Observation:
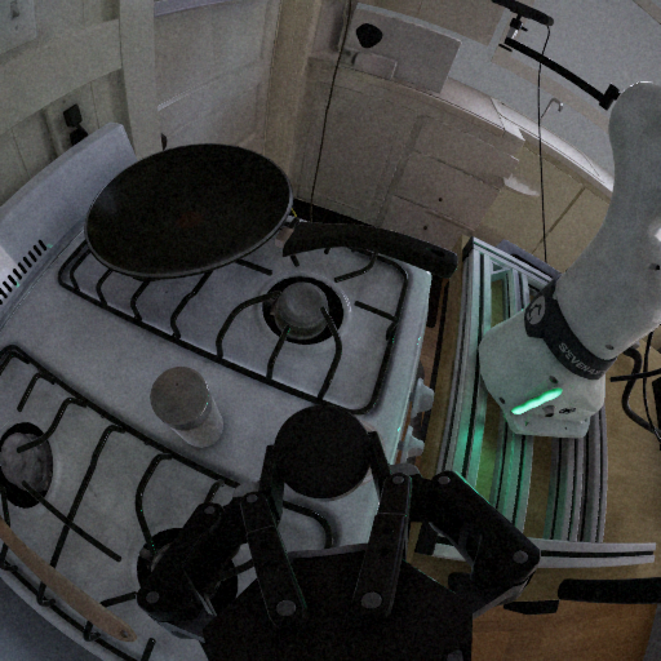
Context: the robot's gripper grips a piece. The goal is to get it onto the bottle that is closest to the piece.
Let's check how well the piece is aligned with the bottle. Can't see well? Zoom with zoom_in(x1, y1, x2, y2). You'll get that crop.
zoom_in(240, 340, 460, 560)
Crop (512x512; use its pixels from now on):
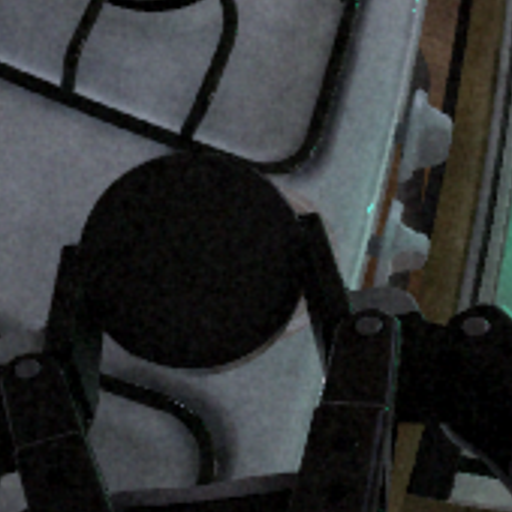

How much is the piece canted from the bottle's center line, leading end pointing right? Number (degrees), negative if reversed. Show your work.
Leading end at (195, 273)
10 mm back along its center line: (193, 264)
If it were straight, that would be at (203, 266)
The difference has a component of 9.8 px left
At about 4.45 px/mm, that's 9.8 / 4.45 = 2.2 mm
Its tail end leans asin(2.2 / 10) = 13° that way, so its leading end points right
Answer: 13

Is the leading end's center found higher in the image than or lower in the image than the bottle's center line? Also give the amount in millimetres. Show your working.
Leading end at (195, 273), bottle at (276, 250)
Gap along the axis ≈ 17.9 mm
Pushed straight on, it lands at (184, 283)
Its miss has a component of 35.2 px down in the image
Scale that way ≈ 3.68 px/mm
Offset = 35.2 / 3.68 = 9.6 mm
Answer: 9.6 mm lower
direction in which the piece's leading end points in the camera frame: [0.04, 0.56, 0.83]
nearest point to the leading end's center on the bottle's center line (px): (294, 237)
